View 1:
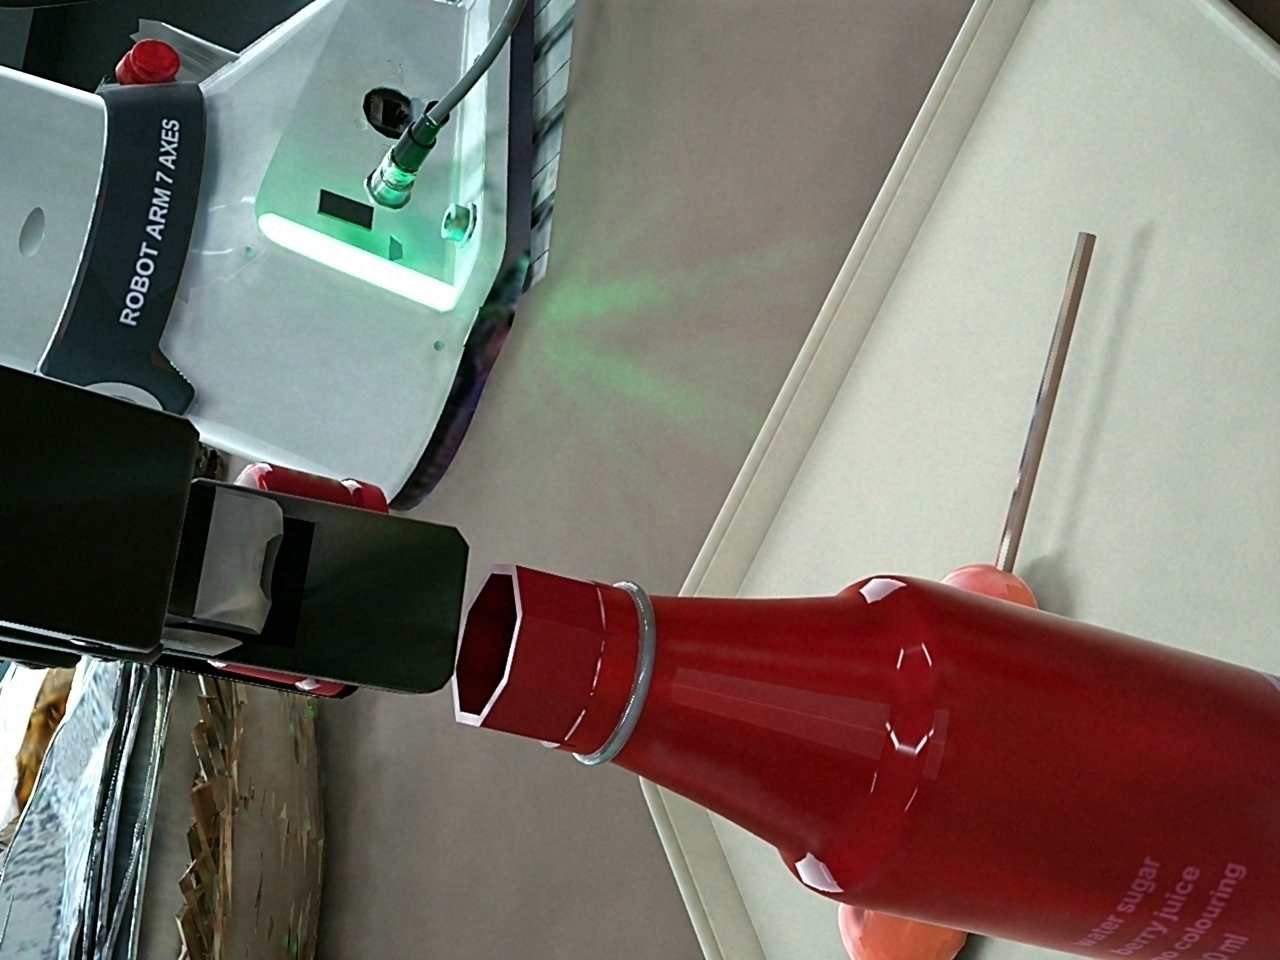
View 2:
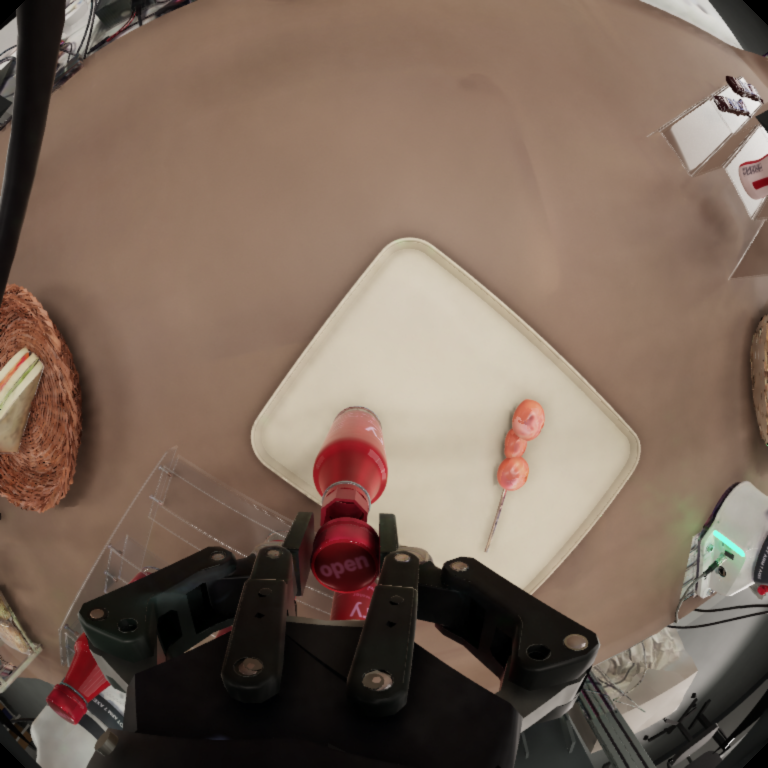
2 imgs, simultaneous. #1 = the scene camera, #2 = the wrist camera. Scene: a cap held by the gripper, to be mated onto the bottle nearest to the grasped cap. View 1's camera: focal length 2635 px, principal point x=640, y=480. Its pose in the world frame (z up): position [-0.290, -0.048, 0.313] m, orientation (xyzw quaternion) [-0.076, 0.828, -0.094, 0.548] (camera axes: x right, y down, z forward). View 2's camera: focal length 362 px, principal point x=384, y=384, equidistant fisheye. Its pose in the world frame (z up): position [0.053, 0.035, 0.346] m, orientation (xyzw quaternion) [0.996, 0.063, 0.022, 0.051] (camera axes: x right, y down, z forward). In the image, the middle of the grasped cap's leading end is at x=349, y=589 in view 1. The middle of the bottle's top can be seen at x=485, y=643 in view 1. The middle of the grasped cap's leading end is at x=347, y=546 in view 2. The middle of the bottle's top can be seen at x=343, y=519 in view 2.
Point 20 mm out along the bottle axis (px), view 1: x=349, y=611
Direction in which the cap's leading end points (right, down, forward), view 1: [0.90, 0.22, 0.39]
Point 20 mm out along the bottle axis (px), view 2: x=340, y=540
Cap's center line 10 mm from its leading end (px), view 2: x=345, y=558
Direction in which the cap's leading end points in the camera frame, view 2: [-0.04, -0.09, 1.00]
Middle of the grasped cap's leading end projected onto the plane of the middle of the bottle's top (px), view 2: x=349, y=525
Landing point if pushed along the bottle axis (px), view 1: x=483, y=621
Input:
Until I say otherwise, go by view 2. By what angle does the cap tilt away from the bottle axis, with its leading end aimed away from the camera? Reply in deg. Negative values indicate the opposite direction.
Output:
1
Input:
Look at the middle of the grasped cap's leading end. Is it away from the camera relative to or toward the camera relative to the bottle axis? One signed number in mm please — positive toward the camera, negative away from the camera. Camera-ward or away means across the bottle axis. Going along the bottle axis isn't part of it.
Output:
-3
